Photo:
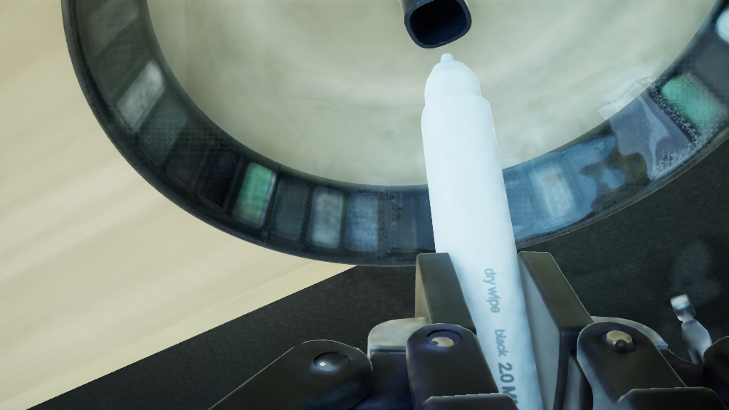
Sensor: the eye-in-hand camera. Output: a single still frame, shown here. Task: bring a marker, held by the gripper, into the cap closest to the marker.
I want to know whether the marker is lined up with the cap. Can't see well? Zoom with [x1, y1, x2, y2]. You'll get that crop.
[340, 0, 560, 220]
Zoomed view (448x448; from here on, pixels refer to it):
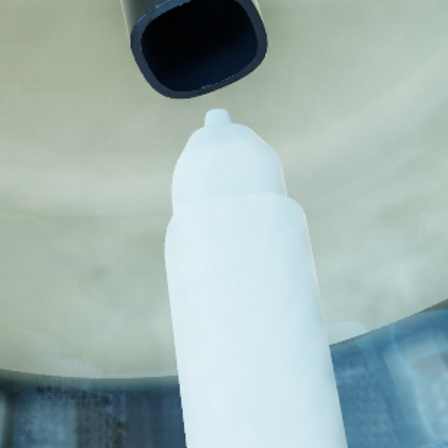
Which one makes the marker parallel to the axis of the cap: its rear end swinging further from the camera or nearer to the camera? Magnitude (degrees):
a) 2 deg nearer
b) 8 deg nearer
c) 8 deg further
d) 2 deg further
d
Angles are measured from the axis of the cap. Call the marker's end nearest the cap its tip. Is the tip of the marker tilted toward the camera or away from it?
away
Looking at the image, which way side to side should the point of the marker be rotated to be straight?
Left
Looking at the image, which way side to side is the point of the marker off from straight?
Right
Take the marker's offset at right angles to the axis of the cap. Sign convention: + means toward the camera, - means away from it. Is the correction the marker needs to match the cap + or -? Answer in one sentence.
The correction is +.
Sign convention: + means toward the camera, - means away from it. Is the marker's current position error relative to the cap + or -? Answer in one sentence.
The error is -.
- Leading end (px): [216, 114]
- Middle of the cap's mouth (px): [199, 44]
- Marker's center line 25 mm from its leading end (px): [235, 243]
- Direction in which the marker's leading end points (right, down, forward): [-0.03, -0.78, 0.62]
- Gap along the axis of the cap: 5.3 mm
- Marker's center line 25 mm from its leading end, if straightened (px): [251, 244]
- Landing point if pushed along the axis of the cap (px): [209, 89]
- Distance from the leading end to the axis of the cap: 8.3 mm
